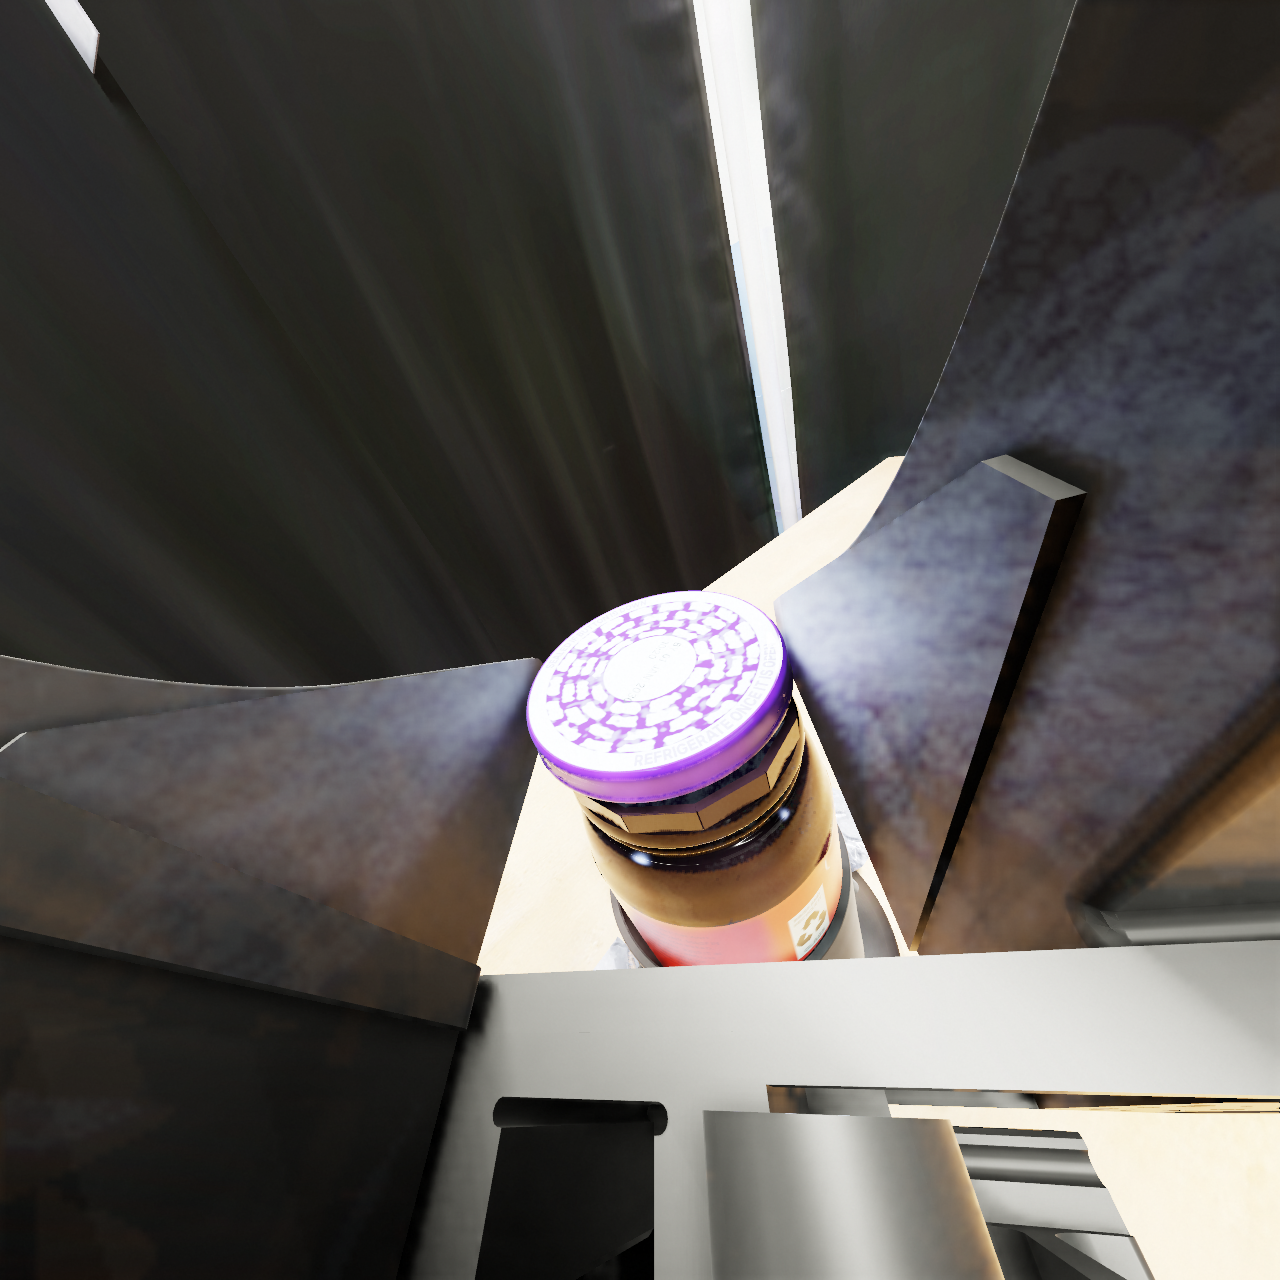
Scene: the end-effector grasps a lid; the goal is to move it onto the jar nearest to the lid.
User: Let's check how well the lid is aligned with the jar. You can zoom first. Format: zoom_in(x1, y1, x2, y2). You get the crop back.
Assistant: zoom_in(410, 570, 920, 1080)
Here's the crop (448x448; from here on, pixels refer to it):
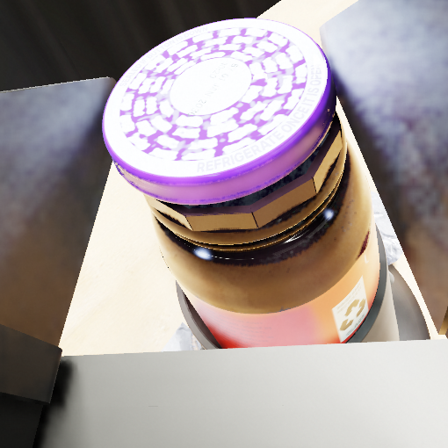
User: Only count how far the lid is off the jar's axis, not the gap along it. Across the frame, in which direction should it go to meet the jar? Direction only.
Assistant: right
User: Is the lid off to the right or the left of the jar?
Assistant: It's off to the left.
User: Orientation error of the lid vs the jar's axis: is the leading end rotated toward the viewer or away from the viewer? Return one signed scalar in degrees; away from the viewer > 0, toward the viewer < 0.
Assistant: 3
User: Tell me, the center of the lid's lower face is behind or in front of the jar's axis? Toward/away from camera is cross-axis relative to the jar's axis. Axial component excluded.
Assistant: behind
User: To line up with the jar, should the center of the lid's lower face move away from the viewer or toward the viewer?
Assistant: toward
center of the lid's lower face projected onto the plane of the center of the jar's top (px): [220, 112]
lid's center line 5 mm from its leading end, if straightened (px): [211, 89]
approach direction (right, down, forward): [0.30, 0.80, 0.52]
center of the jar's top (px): [228, 121]
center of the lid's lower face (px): [216, 102]
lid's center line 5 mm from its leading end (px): [211, 89]
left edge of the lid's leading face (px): [110, 142]
